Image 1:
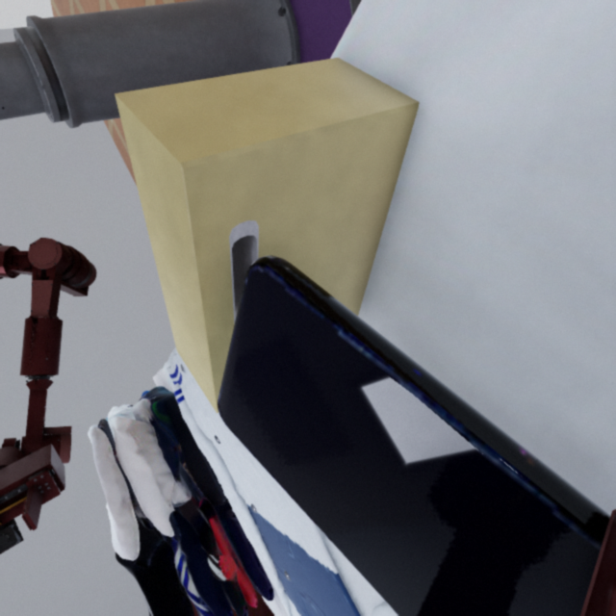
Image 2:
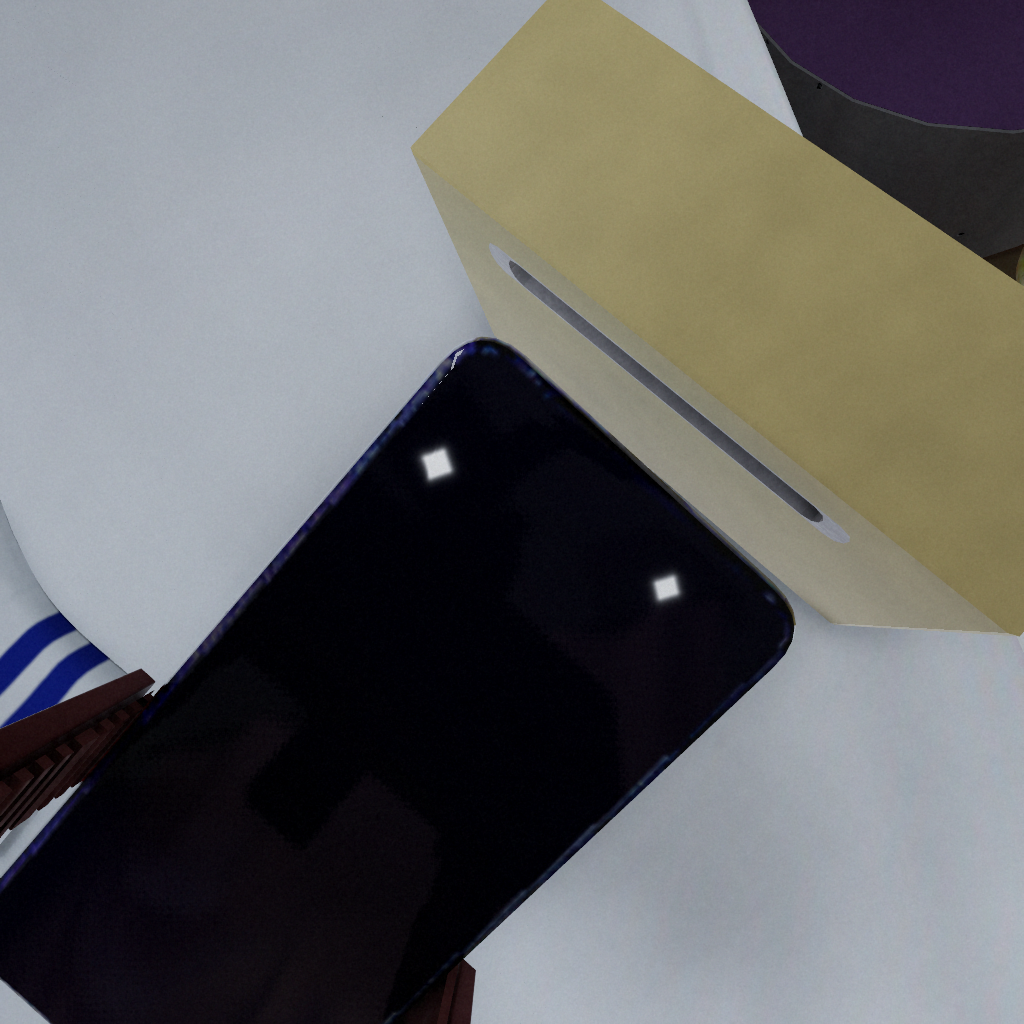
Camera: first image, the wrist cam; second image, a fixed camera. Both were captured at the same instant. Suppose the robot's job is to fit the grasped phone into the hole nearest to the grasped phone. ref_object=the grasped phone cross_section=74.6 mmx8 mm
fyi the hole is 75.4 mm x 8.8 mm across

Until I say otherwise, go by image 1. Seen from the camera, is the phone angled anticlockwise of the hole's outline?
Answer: No
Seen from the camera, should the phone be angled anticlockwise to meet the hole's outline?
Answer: Yes
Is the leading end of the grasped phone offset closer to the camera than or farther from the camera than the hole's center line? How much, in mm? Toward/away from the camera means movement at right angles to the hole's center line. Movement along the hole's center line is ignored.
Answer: closer, 15.0 mm
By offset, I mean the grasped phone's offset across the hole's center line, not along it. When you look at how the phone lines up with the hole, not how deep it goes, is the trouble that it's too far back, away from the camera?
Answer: No
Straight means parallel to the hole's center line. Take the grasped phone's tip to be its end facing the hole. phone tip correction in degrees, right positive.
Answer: 7.9
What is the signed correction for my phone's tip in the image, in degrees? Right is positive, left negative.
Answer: 7.9°
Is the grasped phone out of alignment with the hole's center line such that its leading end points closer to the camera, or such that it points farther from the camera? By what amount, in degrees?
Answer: closer, 5.0°
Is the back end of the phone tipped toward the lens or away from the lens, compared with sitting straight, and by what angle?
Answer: Away from the lens, 5.0°
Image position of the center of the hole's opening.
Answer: [246, 316]
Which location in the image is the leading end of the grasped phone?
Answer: [235, 340]
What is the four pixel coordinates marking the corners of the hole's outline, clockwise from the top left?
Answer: [231, 241], [256, 232], [256, 367], [238, 376]
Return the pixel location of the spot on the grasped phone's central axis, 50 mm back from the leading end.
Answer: [353, 454]
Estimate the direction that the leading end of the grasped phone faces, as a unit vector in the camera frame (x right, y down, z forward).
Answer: [-0.71, -0.59, 0.38]
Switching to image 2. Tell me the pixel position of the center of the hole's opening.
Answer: [655, 386]
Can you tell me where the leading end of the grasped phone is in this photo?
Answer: [650, 469]
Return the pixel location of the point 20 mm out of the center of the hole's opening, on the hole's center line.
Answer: [582, 465]
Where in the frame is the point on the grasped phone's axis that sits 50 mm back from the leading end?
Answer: [450, 678]
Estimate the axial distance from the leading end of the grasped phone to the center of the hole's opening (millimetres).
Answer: 14.7 mm
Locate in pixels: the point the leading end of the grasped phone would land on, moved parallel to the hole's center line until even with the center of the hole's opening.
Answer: [711, 403]
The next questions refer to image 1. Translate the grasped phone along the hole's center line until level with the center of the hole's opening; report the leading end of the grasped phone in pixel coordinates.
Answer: [213, 310]
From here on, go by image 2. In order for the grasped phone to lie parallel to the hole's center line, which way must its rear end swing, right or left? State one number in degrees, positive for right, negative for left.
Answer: 0.5
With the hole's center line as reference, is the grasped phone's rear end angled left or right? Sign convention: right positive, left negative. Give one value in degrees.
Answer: -0.5
